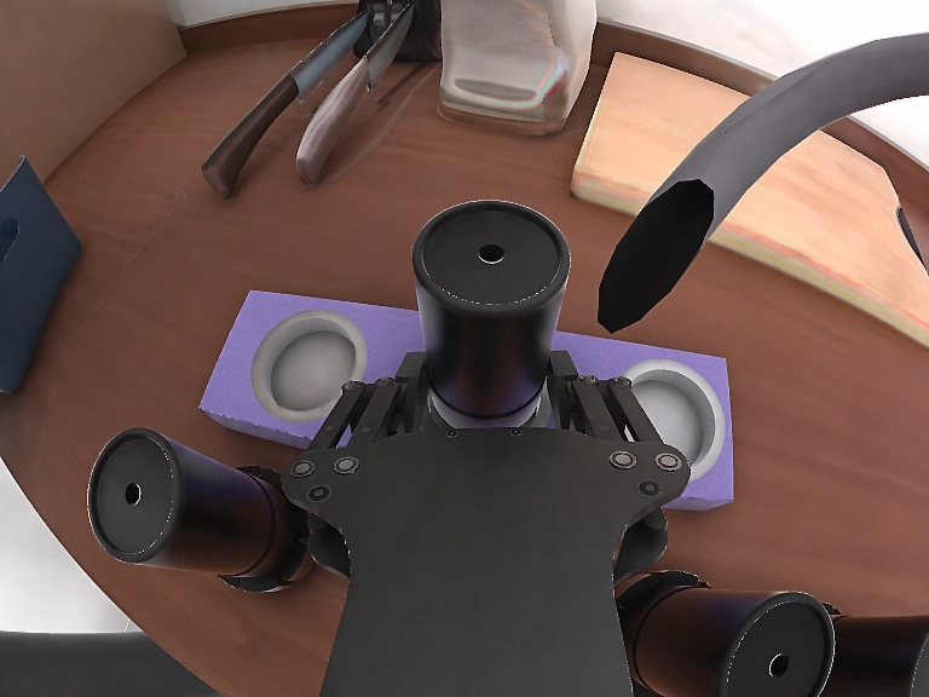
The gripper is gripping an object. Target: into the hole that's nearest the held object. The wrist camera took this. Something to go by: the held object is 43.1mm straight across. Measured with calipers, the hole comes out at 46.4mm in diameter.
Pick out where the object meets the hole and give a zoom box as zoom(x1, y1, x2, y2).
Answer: zoom(300, 180, 660, 540)
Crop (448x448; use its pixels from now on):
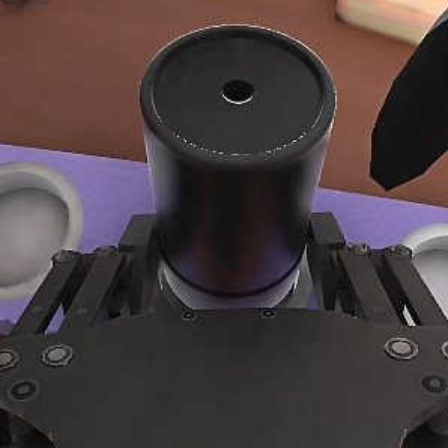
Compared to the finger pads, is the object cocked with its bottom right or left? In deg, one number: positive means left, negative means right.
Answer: 2
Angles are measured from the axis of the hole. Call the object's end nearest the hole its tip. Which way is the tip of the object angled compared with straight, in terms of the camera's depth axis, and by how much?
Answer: Toward the camera, 3°
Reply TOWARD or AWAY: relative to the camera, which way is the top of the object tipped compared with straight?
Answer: AWAY
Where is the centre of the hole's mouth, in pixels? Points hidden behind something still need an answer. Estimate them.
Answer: (228, 264)
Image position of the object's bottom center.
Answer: (230, 256)
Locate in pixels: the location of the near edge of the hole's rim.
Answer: (225, 333)
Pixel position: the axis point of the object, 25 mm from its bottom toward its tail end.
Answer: (232, 215)
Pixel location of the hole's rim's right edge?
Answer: (298, 267)
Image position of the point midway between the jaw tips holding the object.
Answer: (232, 238)
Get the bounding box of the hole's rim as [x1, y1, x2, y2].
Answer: [158, 202, 298, 332]
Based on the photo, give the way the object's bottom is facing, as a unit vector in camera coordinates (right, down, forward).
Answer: [0.02, 0.52, 0.85]
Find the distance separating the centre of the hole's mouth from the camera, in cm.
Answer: 17.4 cm
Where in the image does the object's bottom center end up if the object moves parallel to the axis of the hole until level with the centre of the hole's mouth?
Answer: (230, 264)
